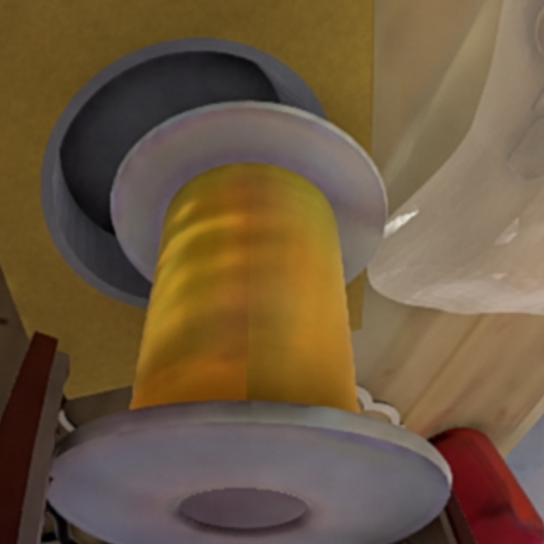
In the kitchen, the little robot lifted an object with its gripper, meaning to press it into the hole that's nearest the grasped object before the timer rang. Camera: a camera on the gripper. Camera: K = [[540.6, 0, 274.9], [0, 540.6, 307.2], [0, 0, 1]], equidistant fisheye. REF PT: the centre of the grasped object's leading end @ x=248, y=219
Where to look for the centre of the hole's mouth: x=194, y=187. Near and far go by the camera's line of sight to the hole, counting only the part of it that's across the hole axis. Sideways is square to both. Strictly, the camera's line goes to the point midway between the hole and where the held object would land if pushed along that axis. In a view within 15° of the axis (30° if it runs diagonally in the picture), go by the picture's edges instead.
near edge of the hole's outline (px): x=127, y=67
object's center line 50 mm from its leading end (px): x=240, y=424
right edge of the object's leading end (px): x=384, y=184
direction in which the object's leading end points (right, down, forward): [-0.01, -0.76, 0.65]
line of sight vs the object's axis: 41°
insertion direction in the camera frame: [-0.30, -0.57, 0.76]
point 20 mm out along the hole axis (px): x=211, y=224
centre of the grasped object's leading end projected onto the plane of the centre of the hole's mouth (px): x=231, y=192
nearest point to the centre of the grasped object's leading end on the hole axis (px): x=206, y=215
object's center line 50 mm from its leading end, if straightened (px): x=337, y=369
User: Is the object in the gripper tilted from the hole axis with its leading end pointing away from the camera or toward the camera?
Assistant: toward
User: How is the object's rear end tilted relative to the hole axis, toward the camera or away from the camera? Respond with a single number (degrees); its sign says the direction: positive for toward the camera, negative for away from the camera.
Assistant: -6
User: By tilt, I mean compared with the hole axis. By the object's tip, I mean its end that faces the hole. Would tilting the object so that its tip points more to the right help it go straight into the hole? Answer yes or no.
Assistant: no
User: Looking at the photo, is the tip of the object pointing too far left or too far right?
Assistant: It's pointing too far right.
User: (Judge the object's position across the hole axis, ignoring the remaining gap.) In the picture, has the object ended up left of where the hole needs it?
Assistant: No
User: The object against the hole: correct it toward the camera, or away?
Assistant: toward the camera
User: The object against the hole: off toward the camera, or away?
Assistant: away
